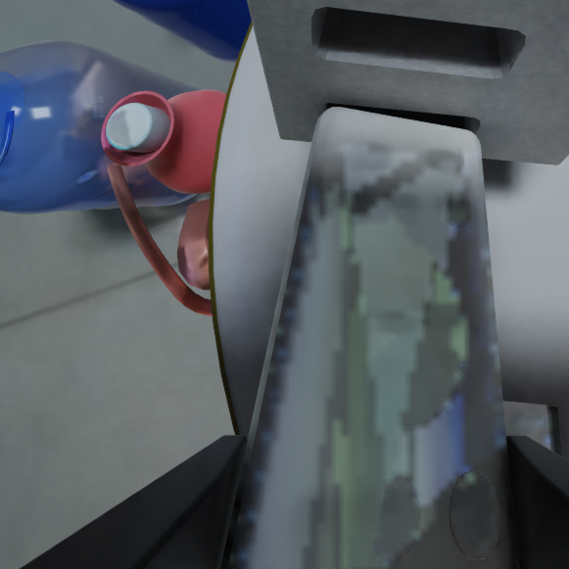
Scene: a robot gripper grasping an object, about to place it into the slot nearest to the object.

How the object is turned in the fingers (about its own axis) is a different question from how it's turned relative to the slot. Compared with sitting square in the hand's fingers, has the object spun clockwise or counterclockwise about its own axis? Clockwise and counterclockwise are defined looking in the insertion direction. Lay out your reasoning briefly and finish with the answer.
Across its leading end, its midline runs from (324, 114) to (467, 140)
Square in the fingers, that would run from (323, 120) to (470, 135)
So it's rolled about 8° clockwise
Final answer: Clockwise

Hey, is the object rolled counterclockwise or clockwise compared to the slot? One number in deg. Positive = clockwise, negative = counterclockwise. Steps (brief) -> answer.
Across its leading end, its midline runs from (324, 114) to (467, 140)
Matched to the slot, that would run from (323, 120) to (470, 135)
So it's rolled about 8° clockwise
Final answer: 8

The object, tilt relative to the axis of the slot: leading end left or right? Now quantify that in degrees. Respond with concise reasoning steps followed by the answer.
Leading end at (398, 127)
50 mm back along its center line: (383, 352)
If it were straight, that would be at (385, 352)
The difference has a component of 1.2 px left
At about 5.17 px/mm, that's 1.2 / 5.17 = 0.2 mm
Its tail end leans asin(0.2 / 50) = 0° that way
Final answer: 0 deg

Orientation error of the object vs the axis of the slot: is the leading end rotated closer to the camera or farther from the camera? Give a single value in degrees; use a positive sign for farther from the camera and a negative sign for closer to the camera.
1

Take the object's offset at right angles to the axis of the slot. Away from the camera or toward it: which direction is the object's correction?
Away from the camera.

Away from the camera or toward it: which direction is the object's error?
Toward the camera.

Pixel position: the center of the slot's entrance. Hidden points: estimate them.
(398, 125)

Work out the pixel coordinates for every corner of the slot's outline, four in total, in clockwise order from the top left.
(316, 100), (484, 118), (468, 146), (318, 132)

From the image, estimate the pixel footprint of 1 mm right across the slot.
3.6

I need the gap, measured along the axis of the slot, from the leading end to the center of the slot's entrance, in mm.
2.0 mm

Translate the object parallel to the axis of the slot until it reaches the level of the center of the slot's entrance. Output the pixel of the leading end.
(398, 121)

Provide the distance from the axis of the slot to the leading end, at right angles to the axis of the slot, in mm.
2.3 mm
